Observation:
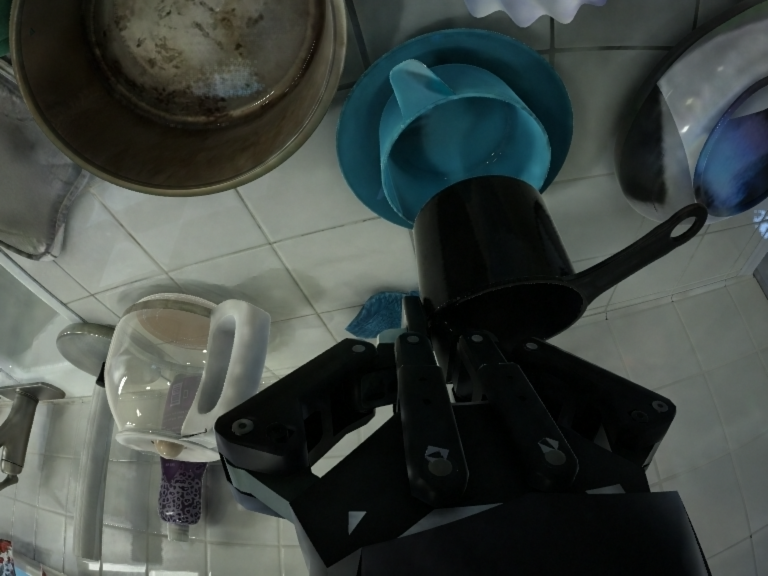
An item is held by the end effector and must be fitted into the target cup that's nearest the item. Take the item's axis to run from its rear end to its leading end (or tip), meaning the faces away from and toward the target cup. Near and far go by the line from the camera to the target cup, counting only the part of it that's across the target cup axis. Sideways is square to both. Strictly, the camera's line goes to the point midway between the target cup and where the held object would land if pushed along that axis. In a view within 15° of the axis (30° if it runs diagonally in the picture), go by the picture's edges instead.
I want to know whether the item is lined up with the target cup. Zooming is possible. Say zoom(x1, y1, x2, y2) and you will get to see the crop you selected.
zoom(240, 60, 600, 420)
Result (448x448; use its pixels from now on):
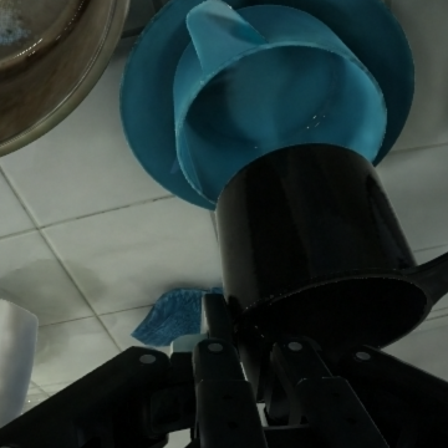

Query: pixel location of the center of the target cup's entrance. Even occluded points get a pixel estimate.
(286, 140)

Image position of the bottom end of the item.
(297, 199)

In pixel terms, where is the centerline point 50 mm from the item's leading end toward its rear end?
(325, 304)

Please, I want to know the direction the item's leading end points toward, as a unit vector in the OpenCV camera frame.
[-0.08, -0.86, 0.51]

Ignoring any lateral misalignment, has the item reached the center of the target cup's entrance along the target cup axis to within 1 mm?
No

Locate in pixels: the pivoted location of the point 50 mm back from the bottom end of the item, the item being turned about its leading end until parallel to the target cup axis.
(330, 298)

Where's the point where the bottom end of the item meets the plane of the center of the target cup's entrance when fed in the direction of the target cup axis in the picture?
(285, 165)

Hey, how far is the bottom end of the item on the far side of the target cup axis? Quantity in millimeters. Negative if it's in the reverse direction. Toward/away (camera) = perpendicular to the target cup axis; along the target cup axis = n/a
14.0

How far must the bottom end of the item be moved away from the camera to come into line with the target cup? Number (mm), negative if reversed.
-14.0

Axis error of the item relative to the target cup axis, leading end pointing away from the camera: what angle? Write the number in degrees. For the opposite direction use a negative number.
-5

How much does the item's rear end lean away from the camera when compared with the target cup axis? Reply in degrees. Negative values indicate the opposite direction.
5

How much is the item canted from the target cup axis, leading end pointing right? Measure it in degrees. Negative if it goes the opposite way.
3

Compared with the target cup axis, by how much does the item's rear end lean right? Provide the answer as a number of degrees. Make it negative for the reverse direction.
-3
